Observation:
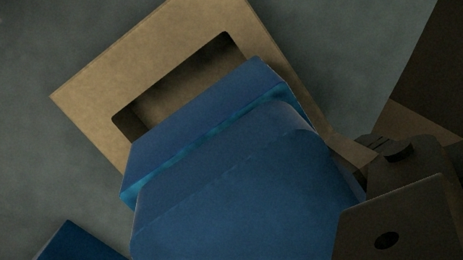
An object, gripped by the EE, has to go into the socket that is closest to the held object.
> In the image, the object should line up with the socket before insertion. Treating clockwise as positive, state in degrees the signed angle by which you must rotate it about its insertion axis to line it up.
-2°

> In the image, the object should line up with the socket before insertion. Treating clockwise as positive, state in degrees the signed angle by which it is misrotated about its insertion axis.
+2°

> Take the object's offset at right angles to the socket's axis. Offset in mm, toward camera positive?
-7.5 mm

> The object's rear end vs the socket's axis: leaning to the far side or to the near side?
Far side

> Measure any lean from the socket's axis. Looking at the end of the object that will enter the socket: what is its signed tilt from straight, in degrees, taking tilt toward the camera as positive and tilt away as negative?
4°

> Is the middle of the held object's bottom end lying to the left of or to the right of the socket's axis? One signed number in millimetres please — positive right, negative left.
+11.2

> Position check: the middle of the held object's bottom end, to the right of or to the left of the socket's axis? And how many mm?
Right, 11.2 mm

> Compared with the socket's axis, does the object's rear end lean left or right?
Right

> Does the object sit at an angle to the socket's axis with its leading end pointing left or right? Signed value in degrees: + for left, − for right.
+8

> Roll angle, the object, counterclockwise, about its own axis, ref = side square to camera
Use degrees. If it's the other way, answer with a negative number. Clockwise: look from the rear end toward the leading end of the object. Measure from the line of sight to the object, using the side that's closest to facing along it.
+17
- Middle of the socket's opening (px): [210, 132]
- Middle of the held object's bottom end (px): [235, 155]
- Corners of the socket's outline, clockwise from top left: [108, 118], [225, 29], [308, 146], [198, 218]
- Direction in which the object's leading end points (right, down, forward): [-0.15, -0.40, 0.90]
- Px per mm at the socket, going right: 2.2
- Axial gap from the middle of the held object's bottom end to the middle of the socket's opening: 7.6 mm
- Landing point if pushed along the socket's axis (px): [234, 148]
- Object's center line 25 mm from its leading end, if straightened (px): [236, 182]
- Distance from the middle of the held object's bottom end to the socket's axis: 13.5 mm
